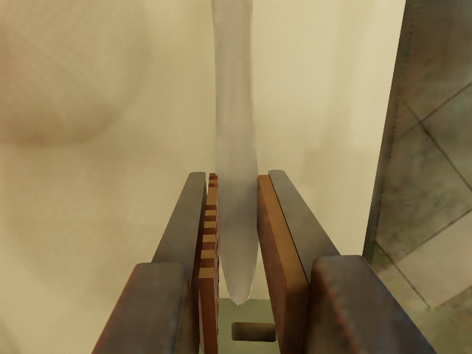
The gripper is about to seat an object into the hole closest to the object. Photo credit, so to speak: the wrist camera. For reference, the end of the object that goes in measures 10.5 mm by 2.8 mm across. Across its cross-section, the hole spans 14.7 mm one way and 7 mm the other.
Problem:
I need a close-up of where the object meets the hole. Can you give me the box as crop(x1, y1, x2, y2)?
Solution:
crop(130, 134, 350, 354)
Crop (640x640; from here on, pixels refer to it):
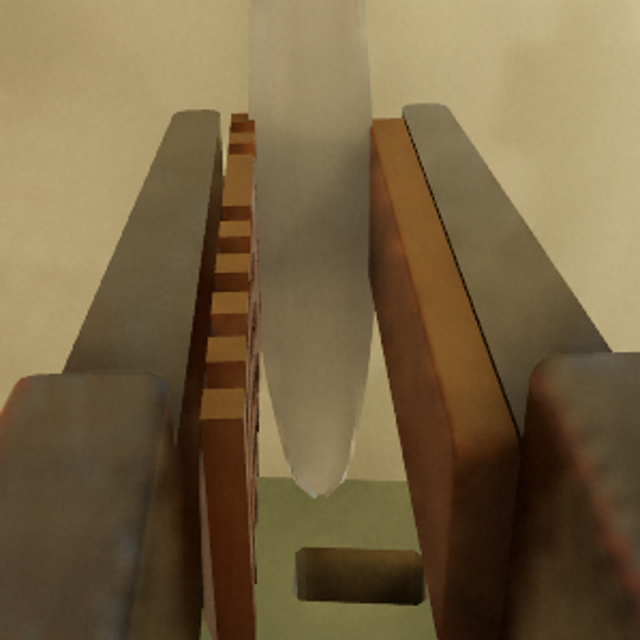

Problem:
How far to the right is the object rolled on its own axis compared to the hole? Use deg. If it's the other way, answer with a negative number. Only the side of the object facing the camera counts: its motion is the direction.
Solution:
+7.7

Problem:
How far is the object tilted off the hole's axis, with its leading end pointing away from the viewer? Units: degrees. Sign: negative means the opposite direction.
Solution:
-4.9

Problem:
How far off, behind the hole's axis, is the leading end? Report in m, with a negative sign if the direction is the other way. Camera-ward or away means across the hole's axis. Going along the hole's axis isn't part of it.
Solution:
-0.0051

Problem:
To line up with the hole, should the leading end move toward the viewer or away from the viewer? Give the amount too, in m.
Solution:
0.0051 m away

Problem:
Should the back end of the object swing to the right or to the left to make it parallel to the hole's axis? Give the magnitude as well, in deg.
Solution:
0.2 degrees right

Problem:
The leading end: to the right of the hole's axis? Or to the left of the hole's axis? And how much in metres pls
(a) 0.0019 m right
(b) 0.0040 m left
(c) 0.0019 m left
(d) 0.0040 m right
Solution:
b

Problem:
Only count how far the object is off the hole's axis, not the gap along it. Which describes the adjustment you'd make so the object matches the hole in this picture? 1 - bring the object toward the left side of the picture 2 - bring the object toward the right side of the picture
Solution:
2

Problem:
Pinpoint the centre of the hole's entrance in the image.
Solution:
[359, 574]

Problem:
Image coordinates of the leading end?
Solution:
[319, 488]

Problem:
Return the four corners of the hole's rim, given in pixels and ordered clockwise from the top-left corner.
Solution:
[295, 546], [423, 550], [427, 605], [290, 600]

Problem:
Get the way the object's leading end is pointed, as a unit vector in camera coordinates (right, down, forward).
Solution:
[0.03, 0.95, 0.30]

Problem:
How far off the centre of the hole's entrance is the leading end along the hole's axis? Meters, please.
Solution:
0.0179 m

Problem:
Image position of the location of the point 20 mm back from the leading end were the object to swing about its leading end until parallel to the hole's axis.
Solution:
[314, 317]

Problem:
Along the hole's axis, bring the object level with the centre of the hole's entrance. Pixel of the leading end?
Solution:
[323, 617]
